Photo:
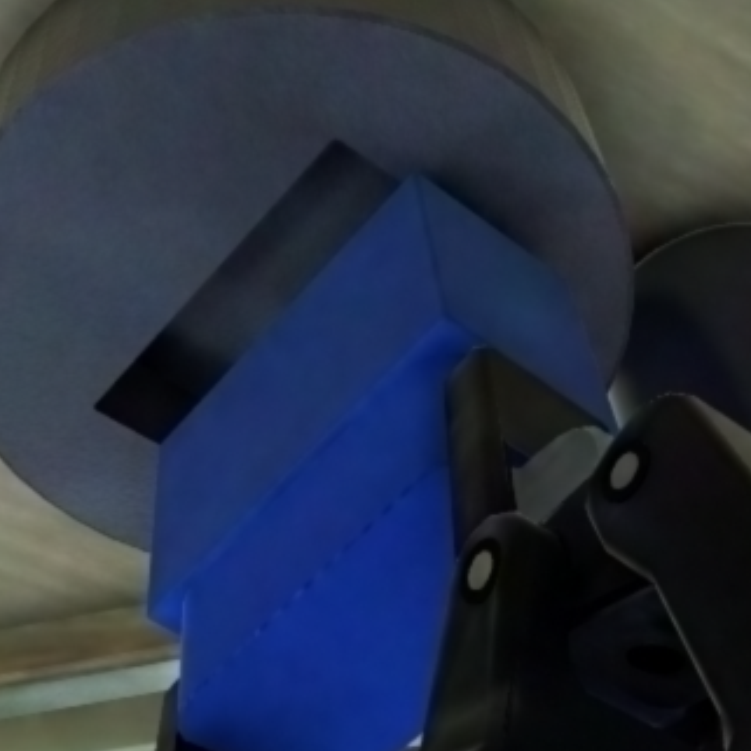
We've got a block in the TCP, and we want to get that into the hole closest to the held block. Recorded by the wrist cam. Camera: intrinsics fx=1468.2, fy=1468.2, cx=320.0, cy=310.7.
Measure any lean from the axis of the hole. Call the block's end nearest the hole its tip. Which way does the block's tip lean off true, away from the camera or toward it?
Away
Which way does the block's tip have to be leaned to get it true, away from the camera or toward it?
Toward
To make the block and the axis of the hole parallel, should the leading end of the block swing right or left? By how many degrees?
0 deg
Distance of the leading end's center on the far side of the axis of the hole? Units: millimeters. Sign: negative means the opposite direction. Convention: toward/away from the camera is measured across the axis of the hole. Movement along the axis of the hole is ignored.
-0.2
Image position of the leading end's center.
(357, 368)
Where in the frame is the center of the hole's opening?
(288, 330)
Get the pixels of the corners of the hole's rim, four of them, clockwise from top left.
(335, 136), (497, 248), (248, 493), (91, 408)
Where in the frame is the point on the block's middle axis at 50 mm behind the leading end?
(383, 596)
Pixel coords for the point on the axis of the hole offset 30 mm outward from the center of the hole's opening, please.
(293, 455)
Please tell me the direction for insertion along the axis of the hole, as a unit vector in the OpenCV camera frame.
[-0.04, -0.59, 0.81]
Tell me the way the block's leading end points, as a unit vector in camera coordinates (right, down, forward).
[-0.05, -0.54, 0.84]
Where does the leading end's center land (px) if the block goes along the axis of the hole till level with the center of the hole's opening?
(352, 325)
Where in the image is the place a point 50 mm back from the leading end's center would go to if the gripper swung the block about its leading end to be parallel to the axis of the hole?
(381, 611)
